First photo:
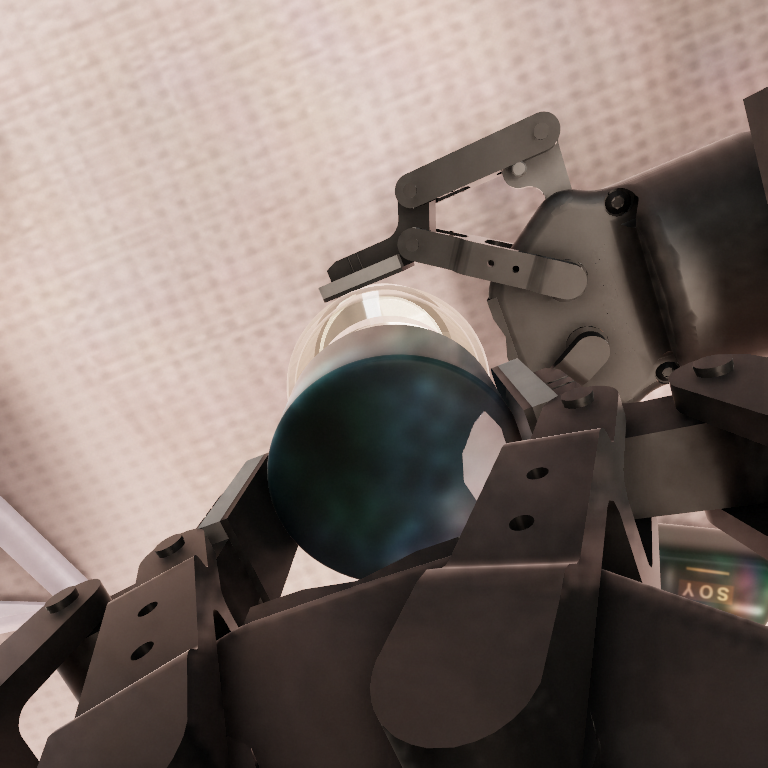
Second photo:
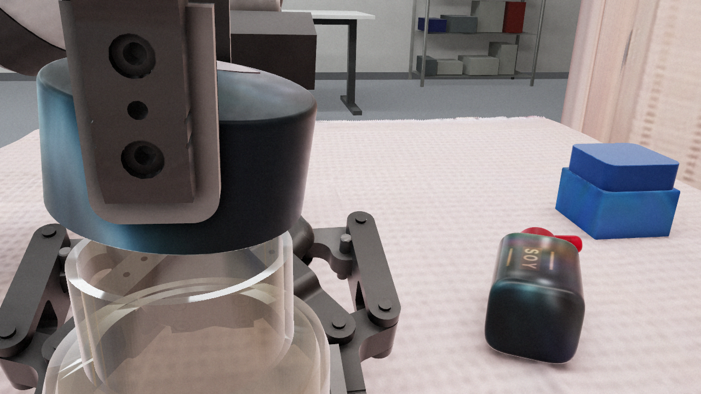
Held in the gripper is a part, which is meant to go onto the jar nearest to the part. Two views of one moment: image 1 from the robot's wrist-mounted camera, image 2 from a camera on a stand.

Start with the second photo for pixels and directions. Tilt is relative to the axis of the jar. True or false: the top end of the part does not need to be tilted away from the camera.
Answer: False
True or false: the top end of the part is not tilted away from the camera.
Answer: True
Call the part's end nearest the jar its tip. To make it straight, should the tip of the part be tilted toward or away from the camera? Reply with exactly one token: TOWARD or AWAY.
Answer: TOWARD
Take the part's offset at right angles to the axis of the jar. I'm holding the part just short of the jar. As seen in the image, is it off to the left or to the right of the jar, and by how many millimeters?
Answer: To the right, 1 mm
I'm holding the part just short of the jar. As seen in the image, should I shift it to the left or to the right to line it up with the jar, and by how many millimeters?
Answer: To the left, 1 mm
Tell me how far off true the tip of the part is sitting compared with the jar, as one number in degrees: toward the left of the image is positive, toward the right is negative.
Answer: 7°
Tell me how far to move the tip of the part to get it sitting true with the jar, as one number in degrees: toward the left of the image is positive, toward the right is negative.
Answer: -7°
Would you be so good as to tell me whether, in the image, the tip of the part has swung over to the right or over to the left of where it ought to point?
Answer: It has swung 7° over to the left.
